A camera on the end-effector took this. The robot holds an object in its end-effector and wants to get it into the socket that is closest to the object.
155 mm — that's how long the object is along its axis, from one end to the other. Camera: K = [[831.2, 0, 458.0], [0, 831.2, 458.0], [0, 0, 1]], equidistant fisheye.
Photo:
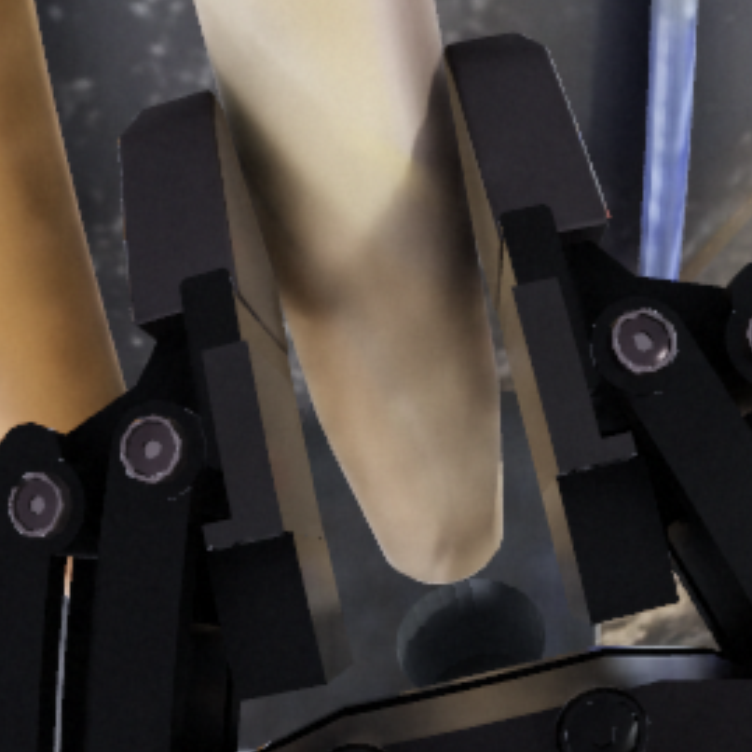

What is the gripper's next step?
Move the object 2.2 mm toward the camera. Then guide it straight in.
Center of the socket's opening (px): [470, 638]
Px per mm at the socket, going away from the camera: 5.6
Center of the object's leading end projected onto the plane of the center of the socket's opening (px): [466, 626]
